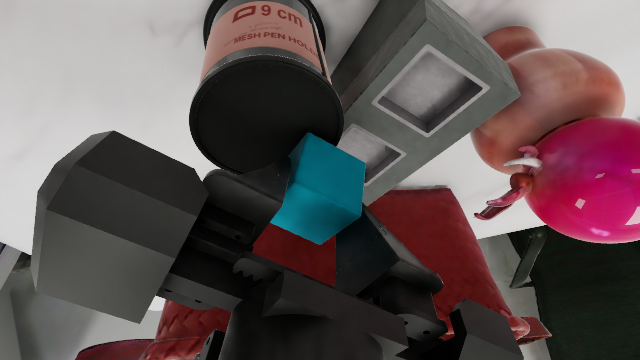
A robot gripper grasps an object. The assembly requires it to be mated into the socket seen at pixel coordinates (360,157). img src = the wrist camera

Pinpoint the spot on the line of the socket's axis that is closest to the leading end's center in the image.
(354, 196)
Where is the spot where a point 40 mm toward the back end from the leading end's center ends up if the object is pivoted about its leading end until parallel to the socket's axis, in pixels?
(306, 217)
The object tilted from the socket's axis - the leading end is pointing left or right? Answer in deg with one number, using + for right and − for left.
0
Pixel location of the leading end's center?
(319, 166)
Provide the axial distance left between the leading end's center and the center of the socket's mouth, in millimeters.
38.1 mm
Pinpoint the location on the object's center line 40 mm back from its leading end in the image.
(306, 217)
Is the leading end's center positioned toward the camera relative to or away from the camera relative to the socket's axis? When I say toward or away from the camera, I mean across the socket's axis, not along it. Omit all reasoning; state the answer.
Toward
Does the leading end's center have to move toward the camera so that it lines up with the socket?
No
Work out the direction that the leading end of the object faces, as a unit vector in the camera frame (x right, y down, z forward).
[0.18, -0.73, 0.66]
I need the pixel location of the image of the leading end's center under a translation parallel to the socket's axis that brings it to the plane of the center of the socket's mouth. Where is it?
(329, 128)
